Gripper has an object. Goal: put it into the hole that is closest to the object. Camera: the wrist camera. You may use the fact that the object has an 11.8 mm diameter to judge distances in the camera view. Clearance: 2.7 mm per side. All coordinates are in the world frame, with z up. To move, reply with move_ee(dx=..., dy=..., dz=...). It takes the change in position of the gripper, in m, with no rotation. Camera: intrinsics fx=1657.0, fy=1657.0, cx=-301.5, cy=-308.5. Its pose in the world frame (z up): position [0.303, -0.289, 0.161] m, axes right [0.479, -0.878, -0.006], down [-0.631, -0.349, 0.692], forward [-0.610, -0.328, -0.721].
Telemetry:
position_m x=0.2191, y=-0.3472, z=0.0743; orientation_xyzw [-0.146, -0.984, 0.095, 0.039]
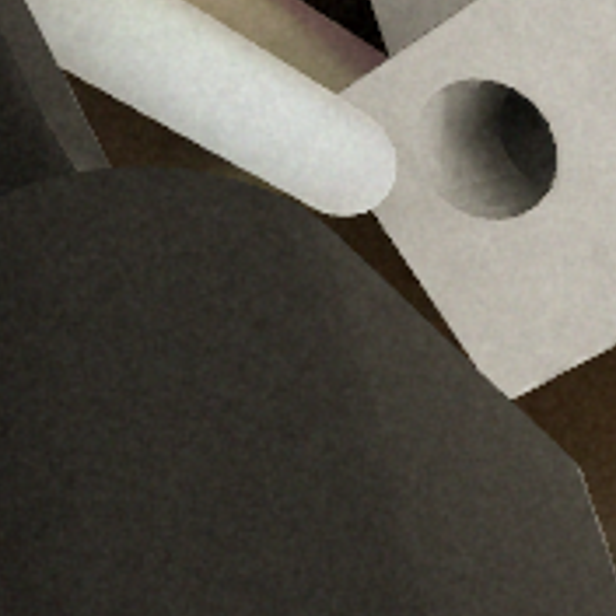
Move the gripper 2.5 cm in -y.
move_ee(dx=0.0000, dy=-0.0250, dz=0.0000)
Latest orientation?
[-0.146, -0.984, 0.095, 0.039]
